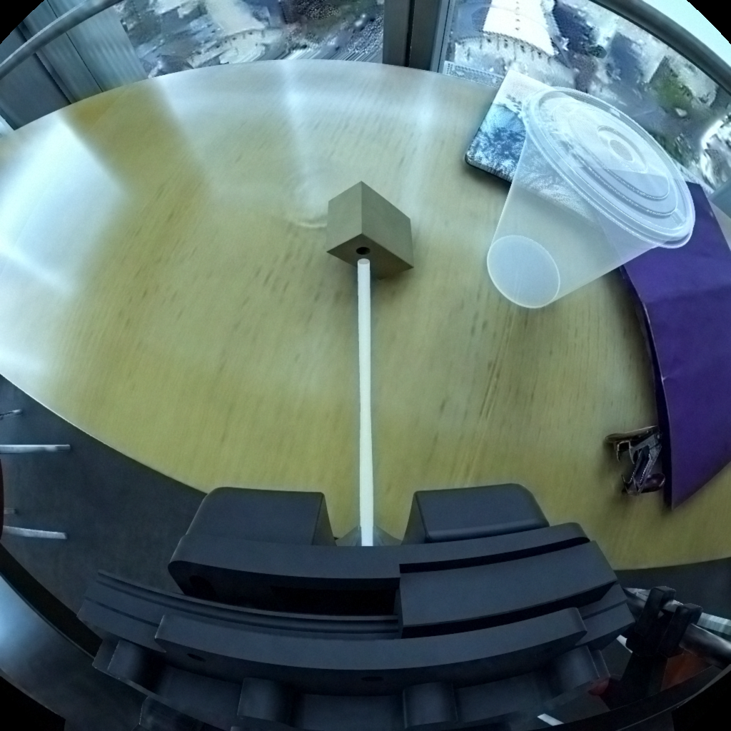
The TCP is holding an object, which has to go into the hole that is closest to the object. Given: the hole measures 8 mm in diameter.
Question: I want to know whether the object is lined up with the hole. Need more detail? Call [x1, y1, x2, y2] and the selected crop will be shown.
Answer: [330, 240, 430, 340]
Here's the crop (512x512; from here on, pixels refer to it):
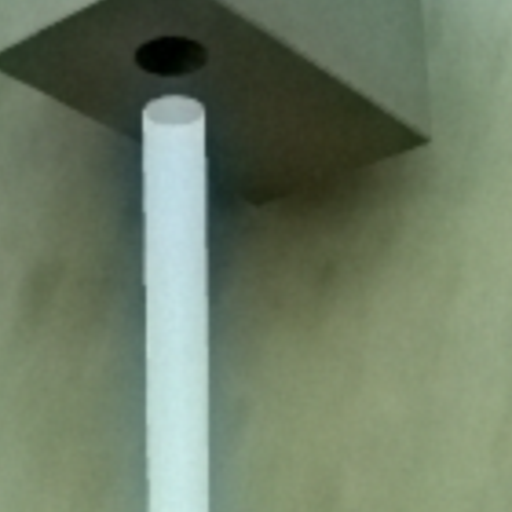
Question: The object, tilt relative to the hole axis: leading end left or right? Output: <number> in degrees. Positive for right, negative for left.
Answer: 0
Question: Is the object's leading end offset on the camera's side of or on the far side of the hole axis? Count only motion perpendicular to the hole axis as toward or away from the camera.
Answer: far side
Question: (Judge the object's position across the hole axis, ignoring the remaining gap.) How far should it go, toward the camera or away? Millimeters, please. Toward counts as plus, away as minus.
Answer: +3 mm
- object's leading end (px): (174,111)
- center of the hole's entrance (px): (171,56)
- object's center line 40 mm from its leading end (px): (178,458)
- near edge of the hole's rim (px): (171,36)
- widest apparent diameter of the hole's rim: 75 px
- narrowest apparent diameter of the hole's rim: 39 px
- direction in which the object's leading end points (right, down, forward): [-0.01, -0.98, 0.22]
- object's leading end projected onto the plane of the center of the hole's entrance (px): (174,72)
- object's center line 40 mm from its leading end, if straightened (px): (176,458)
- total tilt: 0 degrees
